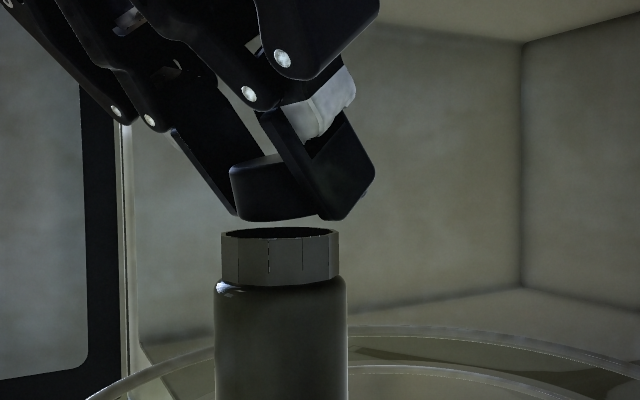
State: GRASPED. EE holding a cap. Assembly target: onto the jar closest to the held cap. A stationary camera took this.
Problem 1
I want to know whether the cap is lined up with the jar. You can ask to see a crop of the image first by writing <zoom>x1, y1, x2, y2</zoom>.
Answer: <zoom>170, 70, 420, 320</zoom>
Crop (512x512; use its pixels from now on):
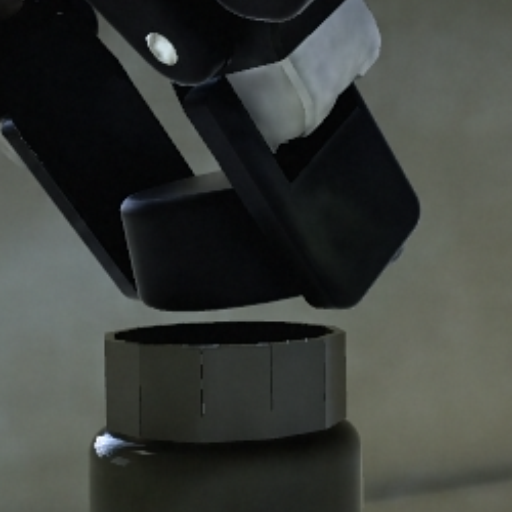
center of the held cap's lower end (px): [274, 277]
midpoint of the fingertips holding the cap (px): [279, 265]
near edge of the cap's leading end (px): [280, 303]
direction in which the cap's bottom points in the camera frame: [0.18, 0.97, 0.17]
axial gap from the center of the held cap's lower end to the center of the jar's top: 8 mm
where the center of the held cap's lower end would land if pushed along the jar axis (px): [275, 327]
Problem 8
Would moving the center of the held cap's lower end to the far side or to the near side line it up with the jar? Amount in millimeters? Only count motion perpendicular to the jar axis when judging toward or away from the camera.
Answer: Unclear from this view: probably between 15 mm to the near side and 2 mm to the near side. I'd look again from closer, or from another side.
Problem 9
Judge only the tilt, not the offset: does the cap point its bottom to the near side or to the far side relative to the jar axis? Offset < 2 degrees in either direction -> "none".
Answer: far side
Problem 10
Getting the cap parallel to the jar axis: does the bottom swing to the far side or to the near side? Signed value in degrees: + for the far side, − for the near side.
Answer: -7
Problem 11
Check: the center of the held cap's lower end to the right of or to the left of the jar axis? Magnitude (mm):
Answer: right, 8 mm
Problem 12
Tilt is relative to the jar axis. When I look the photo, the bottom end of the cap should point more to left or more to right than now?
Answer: left
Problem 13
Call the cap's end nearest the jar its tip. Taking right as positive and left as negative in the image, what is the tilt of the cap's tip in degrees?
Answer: 10°
